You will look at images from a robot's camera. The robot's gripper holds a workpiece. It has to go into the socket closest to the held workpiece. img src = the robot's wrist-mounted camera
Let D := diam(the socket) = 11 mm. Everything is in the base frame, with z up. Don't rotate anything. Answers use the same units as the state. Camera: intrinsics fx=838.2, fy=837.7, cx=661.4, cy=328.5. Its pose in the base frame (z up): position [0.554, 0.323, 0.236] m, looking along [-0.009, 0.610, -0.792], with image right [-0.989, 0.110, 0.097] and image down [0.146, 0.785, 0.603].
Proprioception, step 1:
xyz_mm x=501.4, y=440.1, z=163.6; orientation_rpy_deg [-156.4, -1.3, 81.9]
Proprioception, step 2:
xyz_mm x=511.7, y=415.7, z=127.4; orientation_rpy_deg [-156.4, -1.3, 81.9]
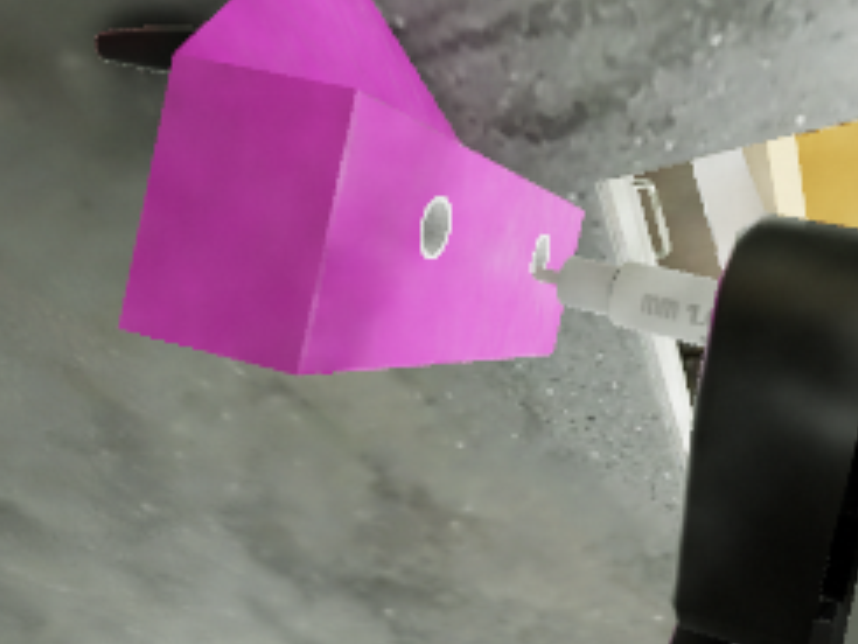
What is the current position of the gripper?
x=511.7, y=415.7, z=127.4

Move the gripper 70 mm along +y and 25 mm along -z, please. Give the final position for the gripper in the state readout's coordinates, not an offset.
x=511.7, y=485.7, z=102.4

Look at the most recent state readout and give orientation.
[-156.4, -1.3, 81.9]
